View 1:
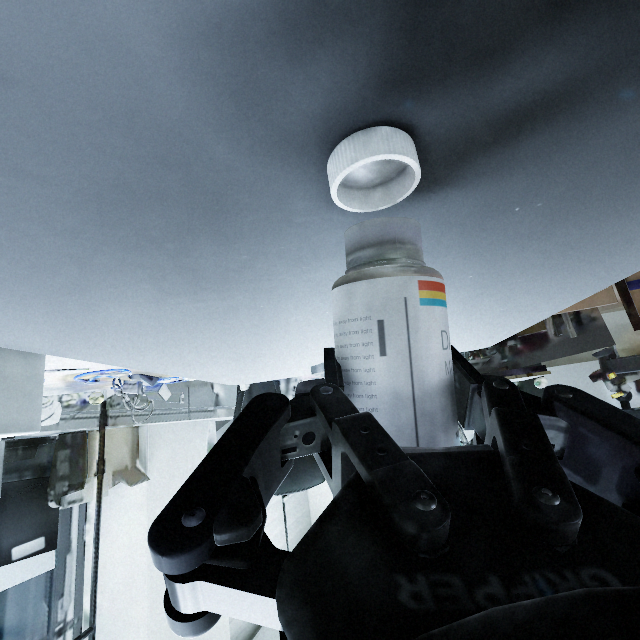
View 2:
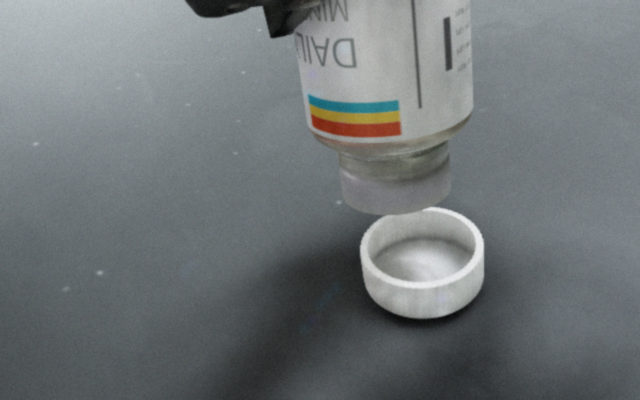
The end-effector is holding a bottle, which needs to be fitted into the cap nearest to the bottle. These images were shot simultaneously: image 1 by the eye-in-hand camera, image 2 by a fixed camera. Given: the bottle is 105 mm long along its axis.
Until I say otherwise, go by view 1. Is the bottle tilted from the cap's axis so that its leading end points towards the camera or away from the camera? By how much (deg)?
8 degrees towards
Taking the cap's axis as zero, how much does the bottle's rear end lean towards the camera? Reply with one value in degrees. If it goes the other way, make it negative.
-8
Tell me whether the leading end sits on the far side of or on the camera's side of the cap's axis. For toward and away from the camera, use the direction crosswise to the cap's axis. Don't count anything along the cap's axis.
far side
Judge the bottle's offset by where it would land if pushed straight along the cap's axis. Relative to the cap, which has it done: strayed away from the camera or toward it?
away
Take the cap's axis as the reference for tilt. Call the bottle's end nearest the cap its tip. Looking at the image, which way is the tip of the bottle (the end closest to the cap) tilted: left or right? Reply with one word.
right
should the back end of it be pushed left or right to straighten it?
right
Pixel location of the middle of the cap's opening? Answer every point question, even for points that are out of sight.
[375, 187]
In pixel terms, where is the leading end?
[381, 231]
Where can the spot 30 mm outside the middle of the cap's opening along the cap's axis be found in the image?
[387, 248]
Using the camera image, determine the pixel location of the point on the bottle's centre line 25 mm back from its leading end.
[385, 284]
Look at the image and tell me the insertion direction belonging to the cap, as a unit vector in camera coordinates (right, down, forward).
[-0.13, -0.96, 0.26]
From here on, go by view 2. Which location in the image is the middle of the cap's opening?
[420, 244]
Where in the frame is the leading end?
[396, 188]
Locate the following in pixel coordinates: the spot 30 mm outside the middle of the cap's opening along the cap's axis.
[415, 168]
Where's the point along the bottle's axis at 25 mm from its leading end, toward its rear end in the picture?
[389, 116]
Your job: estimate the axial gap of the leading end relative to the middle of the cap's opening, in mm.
16
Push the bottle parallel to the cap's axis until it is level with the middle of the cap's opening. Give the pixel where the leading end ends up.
[399, 226]
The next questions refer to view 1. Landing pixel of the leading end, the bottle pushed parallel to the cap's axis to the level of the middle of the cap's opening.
[375, 201]
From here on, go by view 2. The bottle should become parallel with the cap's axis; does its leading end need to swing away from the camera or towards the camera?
away
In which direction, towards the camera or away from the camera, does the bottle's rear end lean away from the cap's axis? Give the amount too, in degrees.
10 degrees away
